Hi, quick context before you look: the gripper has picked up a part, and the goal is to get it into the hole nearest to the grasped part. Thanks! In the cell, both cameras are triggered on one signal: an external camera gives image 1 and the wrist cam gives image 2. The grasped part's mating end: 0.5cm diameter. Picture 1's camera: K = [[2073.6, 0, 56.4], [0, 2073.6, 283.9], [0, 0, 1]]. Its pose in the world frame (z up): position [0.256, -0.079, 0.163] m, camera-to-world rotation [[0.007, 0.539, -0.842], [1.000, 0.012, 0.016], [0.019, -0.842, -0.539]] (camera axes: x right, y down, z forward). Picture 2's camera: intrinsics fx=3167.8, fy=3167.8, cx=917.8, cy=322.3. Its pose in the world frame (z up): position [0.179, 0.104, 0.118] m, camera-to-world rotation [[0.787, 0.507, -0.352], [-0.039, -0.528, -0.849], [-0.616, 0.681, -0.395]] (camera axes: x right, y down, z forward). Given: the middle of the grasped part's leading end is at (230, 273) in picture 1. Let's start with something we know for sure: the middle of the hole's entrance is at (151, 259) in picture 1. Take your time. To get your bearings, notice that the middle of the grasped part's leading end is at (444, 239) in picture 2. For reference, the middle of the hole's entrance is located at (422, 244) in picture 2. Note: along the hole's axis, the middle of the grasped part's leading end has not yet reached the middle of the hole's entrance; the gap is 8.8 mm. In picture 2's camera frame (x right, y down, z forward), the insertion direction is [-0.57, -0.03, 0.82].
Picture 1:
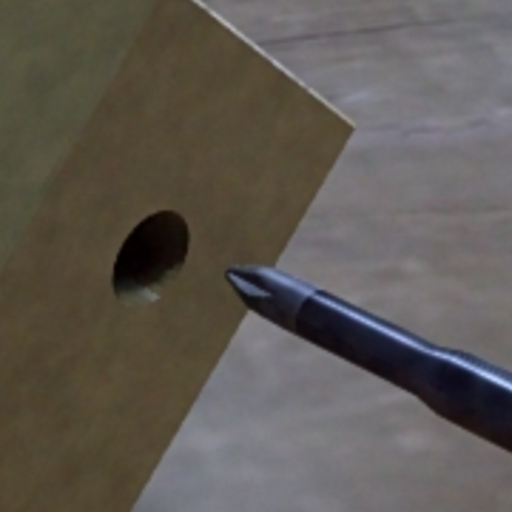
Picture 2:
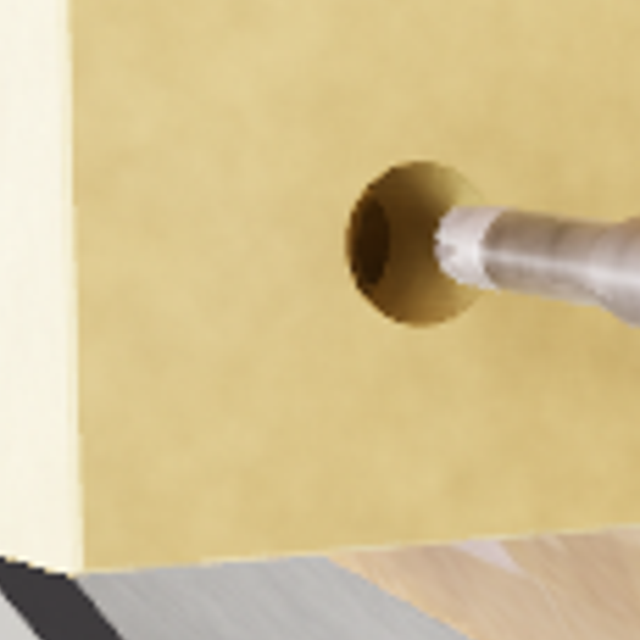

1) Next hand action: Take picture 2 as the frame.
Tilt the part's back end 3° toward the top of the picture and 3° to the far side, pivoting on its leading end. Shift the part 2.7 mm to the far side. Then guide it straight in.
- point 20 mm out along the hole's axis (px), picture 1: (298, 345)
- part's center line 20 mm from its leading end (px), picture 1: (386, 350)
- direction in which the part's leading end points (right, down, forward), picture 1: [-0.66, -0.36, 0.66]
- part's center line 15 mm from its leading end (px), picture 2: (547, 255)
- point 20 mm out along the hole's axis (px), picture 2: (569, 248)
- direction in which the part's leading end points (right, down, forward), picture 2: [-0.53, -0.08, 0.85]
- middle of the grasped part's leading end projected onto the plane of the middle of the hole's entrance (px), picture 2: (383, 237)
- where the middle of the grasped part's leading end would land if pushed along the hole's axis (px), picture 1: (167, 237)
